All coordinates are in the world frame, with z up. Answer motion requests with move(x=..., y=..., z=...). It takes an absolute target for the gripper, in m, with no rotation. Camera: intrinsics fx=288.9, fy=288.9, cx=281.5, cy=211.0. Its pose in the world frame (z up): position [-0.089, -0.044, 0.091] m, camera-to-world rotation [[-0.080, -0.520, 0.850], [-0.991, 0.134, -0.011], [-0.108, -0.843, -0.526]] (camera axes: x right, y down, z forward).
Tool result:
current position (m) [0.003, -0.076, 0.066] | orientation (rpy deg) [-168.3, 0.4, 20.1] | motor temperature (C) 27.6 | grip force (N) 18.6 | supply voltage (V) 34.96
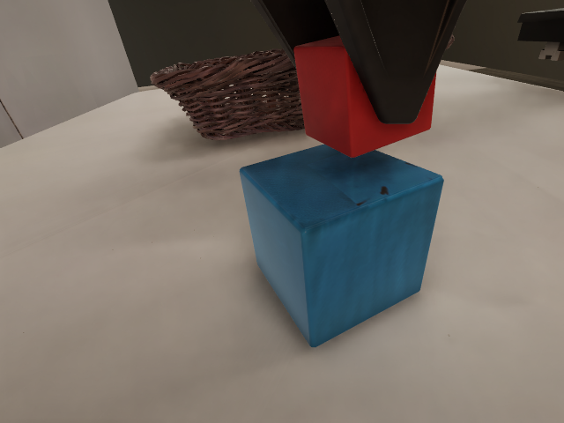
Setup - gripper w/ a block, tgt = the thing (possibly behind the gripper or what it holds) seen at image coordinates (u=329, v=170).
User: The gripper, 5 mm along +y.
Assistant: move(x=0.003, y=-0.071, z=0.066)
